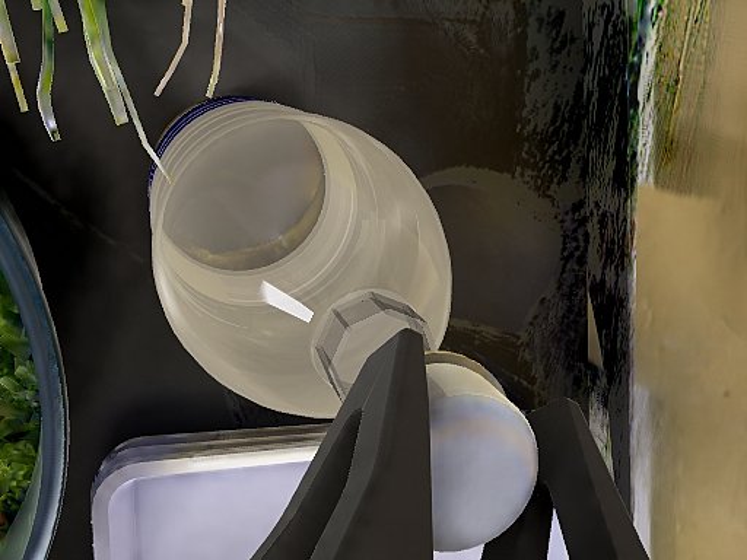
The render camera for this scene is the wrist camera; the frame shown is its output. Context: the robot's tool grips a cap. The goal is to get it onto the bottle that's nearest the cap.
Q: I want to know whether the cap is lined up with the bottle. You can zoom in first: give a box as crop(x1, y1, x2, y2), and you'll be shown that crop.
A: crop(260, 250, 570, 560)
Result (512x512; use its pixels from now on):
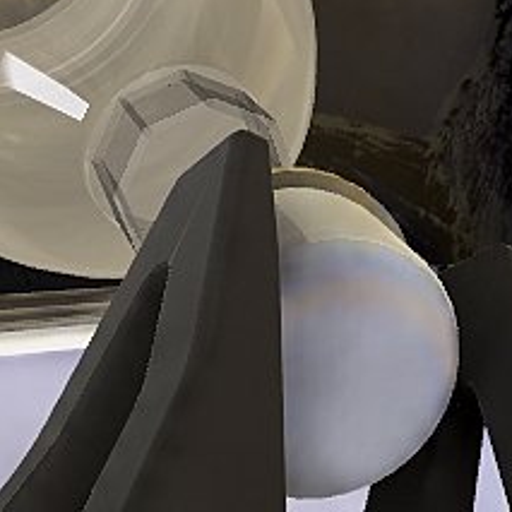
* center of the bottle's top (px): x=208, y=190
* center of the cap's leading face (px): x=278, y=303
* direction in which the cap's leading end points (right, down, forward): [-0.22, -0.21, 0.95]
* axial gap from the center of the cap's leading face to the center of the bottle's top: 26.5 mm
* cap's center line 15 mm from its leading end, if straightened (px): x=326, y=365
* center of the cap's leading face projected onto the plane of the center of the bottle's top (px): x=212, y=219

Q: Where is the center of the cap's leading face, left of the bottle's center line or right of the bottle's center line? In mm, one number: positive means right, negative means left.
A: +0.6

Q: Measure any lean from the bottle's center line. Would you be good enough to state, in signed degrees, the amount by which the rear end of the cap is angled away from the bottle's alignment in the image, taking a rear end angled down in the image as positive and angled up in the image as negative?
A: -3°

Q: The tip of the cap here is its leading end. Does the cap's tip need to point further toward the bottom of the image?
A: No

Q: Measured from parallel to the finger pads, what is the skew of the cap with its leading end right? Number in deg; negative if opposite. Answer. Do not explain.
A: 0

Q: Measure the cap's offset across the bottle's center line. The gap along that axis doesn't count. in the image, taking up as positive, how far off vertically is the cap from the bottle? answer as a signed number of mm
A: -4.1 mm

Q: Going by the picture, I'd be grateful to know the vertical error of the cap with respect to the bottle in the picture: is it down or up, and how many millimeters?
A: Down, 4.1 mm
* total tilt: 4 degrees
